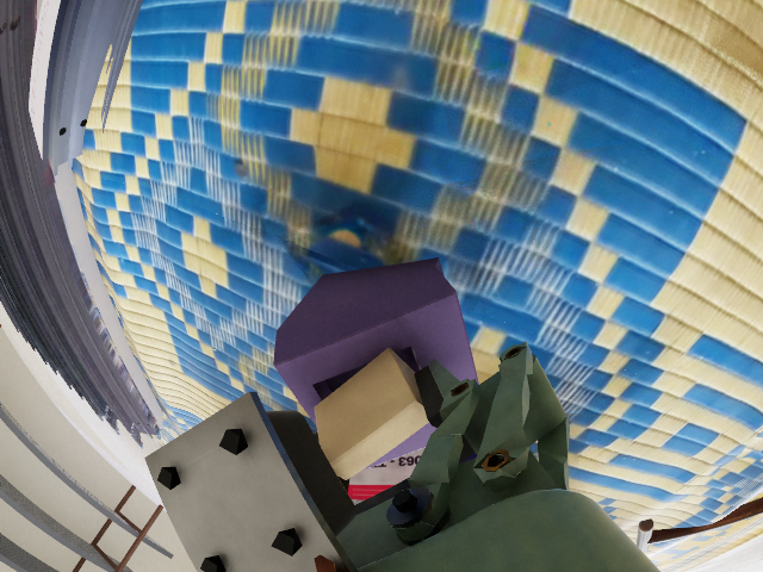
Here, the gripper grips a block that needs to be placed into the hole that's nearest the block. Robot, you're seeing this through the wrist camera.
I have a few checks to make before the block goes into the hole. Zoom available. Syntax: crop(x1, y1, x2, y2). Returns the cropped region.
crop(200, 290, 430, 520)
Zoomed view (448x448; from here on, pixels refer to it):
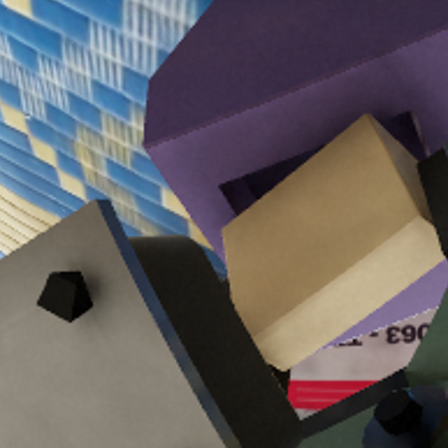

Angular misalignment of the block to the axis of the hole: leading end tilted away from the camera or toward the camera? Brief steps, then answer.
If it were straight, the block would be seen about 45° from end-on
It's seen about 42° from end-on
Its rear end leans 45 - 42 = 3° toward the camera, so its leading end points away from the camera
=> away

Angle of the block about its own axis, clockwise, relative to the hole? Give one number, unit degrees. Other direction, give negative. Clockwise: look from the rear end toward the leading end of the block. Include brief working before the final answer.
Across its leading end, its midline runs from (283, 275) to (424, 166)
Matched to the hole, that would run from (267, 259) to (436, 185)
So it's rolled about 19° counterclockwise
=> -19

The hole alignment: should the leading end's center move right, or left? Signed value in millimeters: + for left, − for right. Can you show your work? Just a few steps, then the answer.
Leading end at (352, 223), hole at (348, 216)
Gap along the axis ≈ 2.8 mm
Pushed straight in, it lands at (350, 216)
Its miss has a component of 1.4 px right
Scale that way ≈ 3.83 px/mm
Offset = 1.4 / 3.83 = 0.4 mm
=> 0.4

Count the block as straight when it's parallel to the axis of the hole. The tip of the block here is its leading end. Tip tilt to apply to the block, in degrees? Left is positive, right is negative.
-3°

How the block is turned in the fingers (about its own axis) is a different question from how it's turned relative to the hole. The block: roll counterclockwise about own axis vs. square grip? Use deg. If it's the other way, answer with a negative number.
7

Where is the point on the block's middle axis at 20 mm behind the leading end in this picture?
(372, 275)

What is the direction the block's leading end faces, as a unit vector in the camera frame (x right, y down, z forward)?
[-0.24, -0.36, 0.90]

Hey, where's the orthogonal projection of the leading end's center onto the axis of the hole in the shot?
(351, 223)
